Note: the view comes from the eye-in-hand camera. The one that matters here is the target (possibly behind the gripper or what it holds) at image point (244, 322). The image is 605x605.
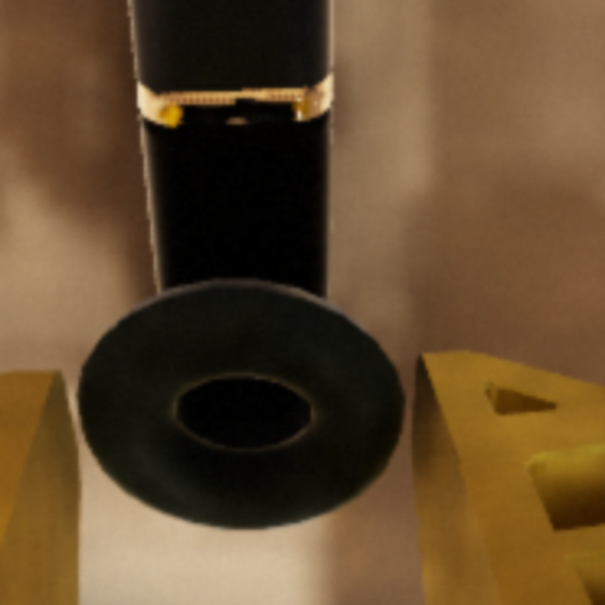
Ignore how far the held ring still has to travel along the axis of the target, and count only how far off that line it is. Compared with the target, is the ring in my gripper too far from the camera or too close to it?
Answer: It's too far from the camera.
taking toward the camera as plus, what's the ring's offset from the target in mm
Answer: -3.3 mm
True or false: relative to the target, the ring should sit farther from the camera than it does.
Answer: False
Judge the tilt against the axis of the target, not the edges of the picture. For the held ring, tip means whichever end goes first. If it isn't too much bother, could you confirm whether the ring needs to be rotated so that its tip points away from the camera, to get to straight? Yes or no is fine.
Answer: No
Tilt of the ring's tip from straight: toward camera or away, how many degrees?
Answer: Away, 2°
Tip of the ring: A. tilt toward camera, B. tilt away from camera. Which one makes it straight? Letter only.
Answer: A
